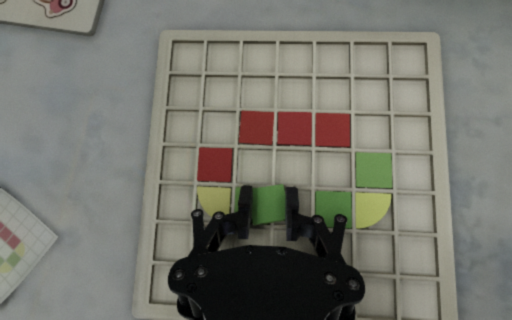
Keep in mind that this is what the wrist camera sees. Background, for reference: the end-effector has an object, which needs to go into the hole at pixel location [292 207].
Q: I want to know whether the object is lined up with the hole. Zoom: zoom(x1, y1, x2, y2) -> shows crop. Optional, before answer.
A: zoom(200, 100, 360, 260)
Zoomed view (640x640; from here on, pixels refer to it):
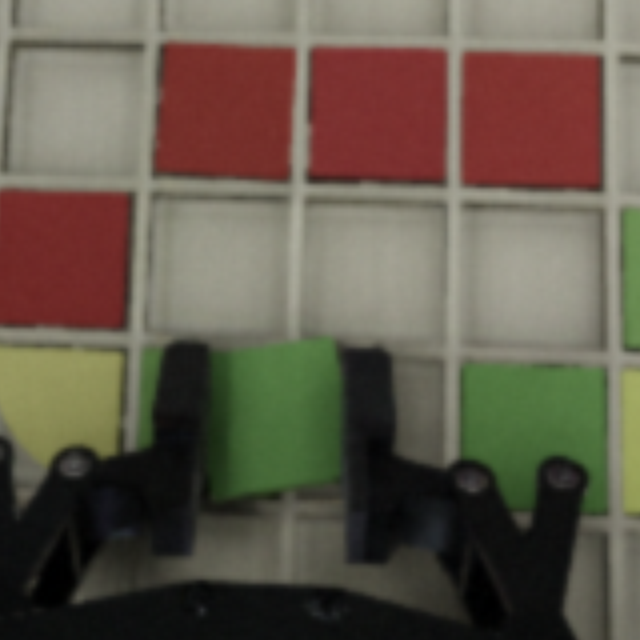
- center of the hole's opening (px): (371, 430)
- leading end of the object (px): (274, 420)
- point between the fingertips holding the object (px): (275, 391)
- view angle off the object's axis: 16°
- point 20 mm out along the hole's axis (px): (381, 435)
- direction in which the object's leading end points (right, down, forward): [0.05, 0.44, 0.90]
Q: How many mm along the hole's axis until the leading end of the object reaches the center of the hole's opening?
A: Can't tell exactly from nearly end-on: about 0 to 11 mm. A side view would help.
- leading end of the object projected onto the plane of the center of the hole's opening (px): (274, 419)
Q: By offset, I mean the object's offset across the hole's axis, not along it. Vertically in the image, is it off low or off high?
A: High
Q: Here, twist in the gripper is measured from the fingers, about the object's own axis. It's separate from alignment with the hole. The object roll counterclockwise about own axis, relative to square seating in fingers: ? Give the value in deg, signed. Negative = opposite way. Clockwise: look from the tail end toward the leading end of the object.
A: 11
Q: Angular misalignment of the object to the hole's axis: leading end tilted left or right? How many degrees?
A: Unclear from this view: probably between 21° left and 24° right. I'd look again from closer, or from another side.
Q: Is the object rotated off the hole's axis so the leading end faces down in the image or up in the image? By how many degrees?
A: Hard to tell from this view: somewhere between 6° down and 51° down. I'd look again from closer, or from another side.
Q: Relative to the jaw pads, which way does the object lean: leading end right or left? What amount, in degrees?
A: Can't tell exactly from this view: probably between 8° left and 36° right. I'd look again from closer, or from another side.
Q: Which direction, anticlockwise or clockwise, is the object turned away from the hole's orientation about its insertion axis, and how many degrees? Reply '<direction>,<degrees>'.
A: anticlockwise,11
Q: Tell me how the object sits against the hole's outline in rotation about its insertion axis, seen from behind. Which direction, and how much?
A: Counterclockwise, 11 degrees
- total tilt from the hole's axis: 18°
